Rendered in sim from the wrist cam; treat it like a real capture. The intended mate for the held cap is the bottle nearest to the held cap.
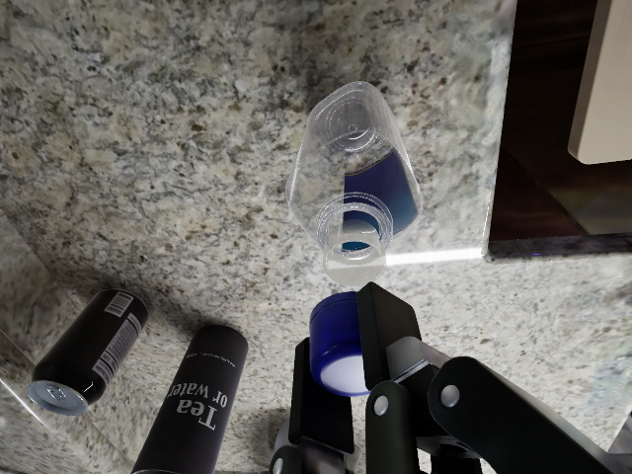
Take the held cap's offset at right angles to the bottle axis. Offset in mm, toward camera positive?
-13 mm
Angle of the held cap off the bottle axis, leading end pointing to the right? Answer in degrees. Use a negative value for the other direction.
-5
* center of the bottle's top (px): (354, 263)
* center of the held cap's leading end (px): (349, 320)
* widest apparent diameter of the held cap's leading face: 81 px
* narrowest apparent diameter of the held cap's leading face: 55 px
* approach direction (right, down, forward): [0.08, -0.57, 0.82]
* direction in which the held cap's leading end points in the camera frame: [-0.01, -0.58, 0.82]
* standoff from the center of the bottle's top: 18 mm
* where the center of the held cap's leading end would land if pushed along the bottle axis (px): (350, 288)
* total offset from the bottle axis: 14 mm
